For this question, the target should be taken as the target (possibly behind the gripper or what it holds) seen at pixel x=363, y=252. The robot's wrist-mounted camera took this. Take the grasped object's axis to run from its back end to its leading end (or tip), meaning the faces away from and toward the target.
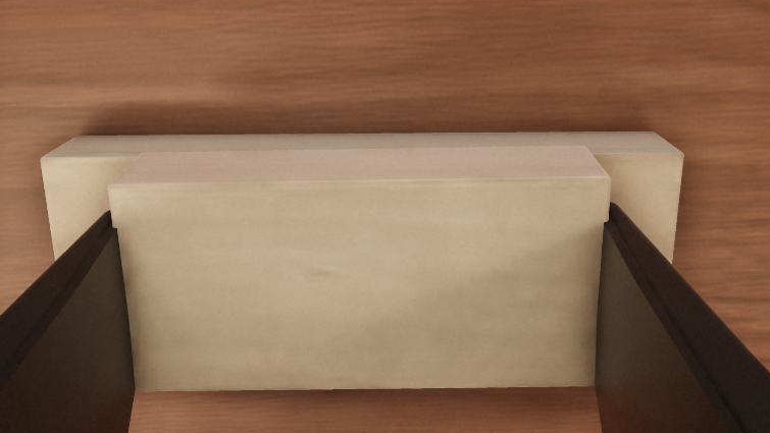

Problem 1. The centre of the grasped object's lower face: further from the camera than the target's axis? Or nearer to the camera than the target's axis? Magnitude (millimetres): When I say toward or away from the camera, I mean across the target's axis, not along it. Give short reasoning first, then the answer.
Leading end at [365, 246], target at [363, 252]
Gap along the axis ≈ 2.7 mm
Pushed straight on, it lands at [365, 239]
Its miss has a component of 12.9 px nearer to the camera
Scale that way ≈ 6.53 px/mm
Offset = 12.9 / 6.53 = 2.0 mm
=> Nearer, 2.0 mm

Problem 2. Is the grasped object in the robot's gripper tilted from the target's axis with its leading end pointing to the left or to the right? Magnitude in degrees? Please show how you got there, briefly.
Leading end at [365, 246]
10 mm back along its center line: [362, 274]
If it were straight, that would be at [362, 273]
The difference has a component of 0.4 px to the left
At about 7.8 px/mm, that's 0.4 / 7.8 = 0.1 mm
Its back end leans asin(0.1 / 10) = 1° that way, so its leading end points to the right
=> Right, 1 degree

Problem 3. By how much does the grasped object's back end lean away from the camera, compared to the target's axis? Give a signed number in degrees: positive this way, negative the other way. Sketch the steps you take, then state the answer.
If it were straight, the grasped object would be seen about 21° from end-on
It's seen about 21° from end-on
Its back end leans 21 - 21 = 0°
=> 0
